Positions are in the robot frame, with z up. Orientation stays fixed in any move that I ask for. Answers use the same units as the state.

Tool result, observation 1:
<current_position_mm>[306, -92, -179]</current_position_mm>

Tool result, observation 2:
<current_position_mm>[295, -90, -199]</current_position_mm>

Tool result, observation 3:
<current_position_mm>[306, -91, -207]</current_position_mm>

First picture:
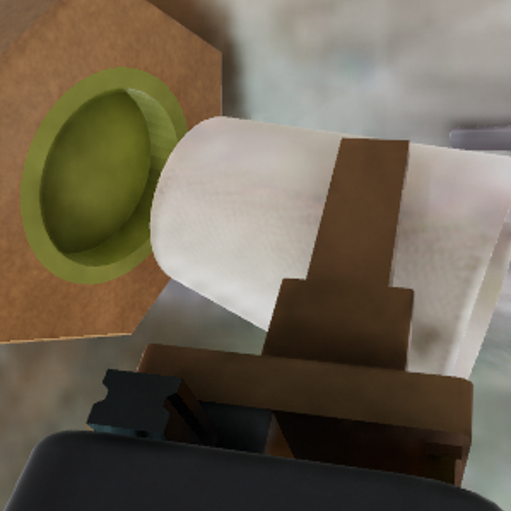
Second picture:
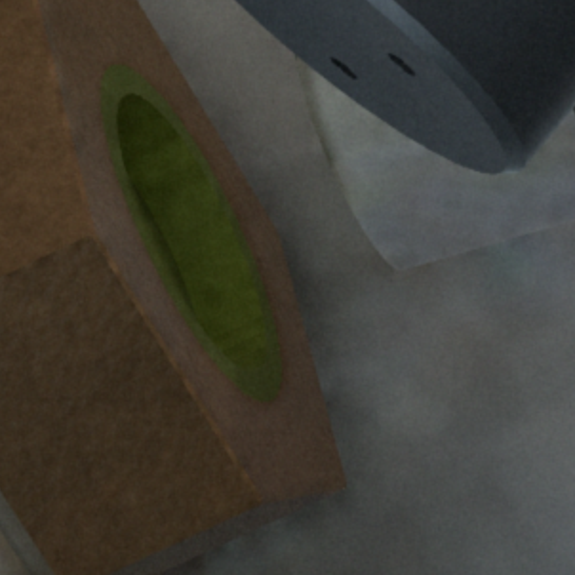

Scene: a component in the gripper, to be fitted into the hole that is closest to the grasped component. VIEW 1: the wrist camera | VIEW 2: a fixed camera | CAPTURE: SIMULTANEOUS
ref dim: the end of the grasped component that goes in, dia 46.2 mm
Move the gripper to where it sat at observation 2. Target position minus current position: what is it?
[-11, 1, 8]

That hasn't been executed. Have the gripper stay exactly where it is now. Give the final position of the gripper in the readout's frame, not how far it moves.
[306, -91, -207]
